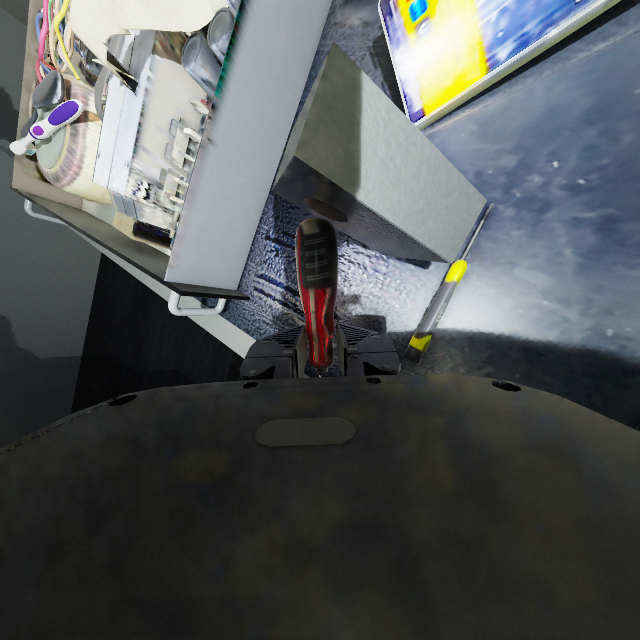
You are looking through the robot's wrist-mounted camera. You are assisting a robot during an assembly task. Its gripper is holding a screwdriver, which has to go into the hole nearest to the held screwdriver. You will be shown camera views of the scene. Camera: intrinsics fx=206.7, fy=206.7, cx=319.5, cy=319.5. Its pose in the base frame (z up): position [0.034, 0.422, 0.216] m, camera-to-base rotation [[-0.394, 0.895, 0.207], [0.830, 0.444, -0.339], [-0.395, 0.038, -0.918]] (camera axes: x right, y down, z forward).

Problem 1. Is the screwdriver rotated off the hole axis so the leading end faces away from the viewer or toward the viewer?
away
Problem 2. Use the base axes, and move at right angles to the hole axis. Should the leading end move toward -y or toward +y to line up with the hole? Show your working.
Move to the right ≈ 5.4 mm, along [0.00, 0.86, -0.51]
Move away from the viewer ≈ -9.5 mm, along [0.00, -0.51, -0.86]
y: 5.4 × 0.86 + -9.5 × -0.51 = 9.5 mm
Final answer: +y
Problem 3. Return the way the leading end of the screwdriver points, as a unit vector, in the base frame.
[-0.90, -0.40, 0.18]
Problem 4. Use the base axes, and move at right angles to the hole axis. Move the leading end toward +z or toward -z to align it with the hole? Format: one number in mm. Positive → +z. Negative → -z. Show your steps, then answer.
Move to the right ≈ 5.4 mm, along [0.00, 0.86, -0.51]
Move away from the viewer ≈ -9.5 mm, along [0.00, -0.51, -0.86]
z: 5.4 × -0.51 + -9.5 × -0.86 = 5.4 mm
Final answer: 5.4
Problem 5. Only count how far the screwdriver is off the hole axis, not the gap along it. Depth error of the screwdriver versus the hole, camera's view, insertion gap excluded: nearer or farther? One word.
farther
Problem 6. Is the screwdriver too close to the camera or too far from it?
Too far
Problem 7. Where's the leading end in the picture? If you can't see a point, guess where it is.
(315, 218)
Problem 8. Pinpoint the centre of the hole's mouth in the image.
(326, 210)
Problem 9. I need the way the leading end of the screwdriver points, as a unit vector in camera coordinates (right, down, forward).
[-0.05, -0.98, -0.21]
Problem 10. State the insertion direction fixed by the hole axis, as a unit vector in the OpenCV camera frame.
[0.39, -0.90, -0.21]
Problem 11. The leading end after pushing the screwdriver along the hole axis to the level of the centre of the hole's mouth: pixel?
(318, 210)
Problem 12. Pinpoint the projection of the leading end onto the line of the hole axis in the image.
(323, 218)
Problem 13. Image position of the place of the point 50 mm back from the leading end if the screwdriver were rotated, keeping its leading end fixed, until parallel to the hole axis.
(290, 281)
